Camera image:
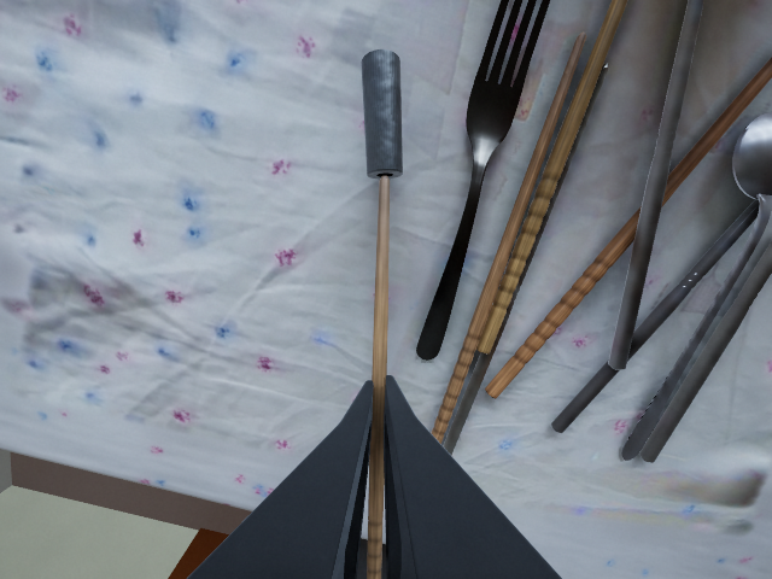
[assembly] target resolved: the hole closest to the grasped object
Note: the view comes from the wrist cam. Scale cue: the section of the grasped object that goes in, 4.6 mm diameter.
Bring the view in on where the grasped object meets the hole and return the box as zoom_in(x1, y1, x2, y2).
zoom_in(300, 140, 430, 270)
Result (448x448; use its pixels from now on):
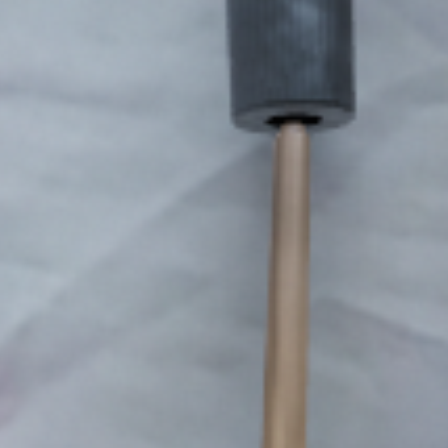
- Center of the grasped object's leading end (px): (292, 126)
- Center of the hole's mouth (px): (293, 120)
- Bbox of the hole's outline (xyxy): [264, 113, 322, 127]
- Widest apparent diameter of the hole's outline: 57 px
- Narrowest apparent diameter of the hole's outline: 14 px
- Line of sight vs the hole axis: 77 degrees
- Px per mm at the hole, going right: 9.1
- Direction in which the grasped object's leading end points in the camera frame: [0.03, -0.99, -0.16]
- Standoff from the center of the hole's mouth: 0.0014 m
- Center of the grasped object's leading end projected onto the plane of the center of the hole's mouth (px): (292, 111)
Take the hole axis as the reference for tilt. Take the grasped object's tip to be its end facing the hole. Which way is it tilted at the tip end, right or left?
right
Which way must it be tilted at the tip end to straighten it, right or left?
left
